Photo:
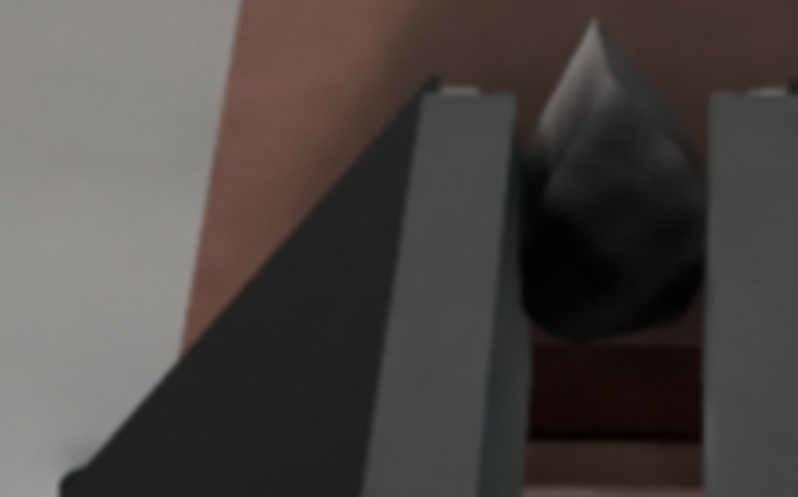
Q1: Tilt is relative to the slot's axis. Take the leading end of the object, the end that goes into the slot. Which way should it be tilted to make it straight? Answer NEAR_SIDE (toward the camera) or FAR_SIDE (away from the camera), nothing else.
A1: FAR_SIDE

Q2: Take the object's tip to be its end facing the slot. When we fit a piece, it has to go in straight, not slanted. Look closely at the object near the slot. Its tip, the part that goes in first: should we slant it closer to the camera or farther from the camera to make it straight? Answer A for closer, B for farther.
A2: B

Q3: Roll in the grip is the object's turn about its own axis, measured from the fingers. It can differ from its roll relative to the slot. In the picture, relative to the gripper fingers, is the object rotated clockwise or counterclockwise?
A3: It's rotated counterclockwise.

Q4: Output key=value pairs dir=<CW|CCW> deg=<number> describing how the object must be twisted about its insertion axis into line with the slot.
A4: dir=CW deg=10.8
